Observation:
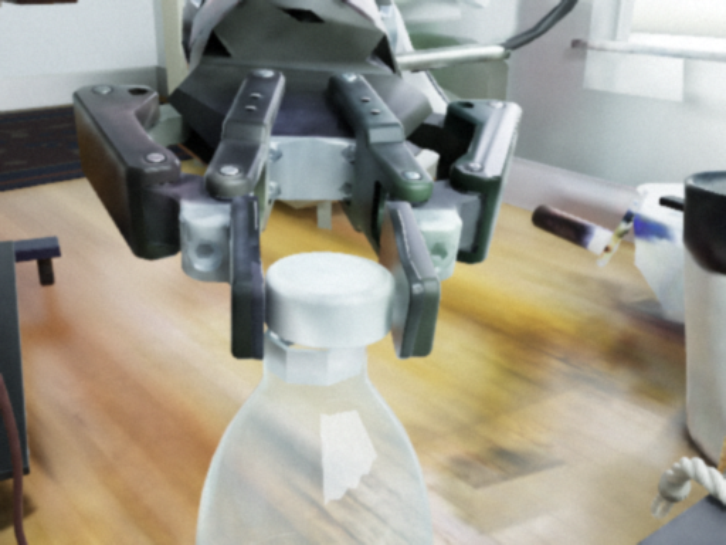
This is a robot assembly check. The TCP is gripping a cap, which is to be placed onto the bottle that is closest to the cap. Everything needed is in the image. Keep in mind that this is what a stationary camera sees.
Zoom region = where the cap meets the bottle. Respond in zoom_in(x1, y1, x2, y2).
zoom_in(210, 240, 410, 440)
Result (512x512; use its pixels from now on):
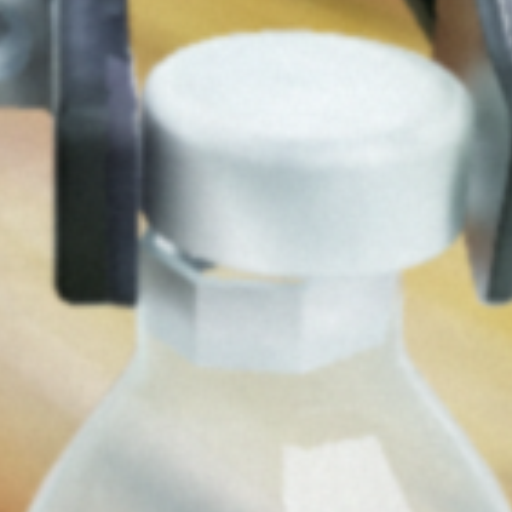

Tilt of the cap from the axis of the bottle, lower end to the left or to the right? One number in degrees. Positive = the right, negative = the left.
-3

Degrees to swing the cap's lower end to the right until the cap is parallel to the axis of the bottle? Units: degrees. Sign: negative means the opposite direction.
+3

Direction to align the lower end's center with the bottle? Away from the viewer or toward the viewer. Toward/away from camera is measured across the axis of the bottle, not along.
away

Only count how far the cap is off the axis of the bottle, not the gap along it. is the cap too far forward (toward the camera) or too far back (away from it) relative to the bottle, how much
too far forward, 2.3 mm

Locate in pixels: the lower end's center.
[302, 206]

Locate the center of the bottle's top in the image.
[269, 229]

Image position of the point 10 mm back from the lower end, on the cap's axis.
[309, 104]

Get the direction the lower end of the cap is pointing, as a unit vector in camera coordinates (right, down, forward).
[-0.08, 0.93, 0.36]

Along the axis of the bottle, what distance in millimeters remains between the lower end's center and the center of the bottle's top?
3.4 mm

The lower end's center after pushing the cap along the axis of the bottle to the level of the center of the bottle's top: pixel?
[302, 240]
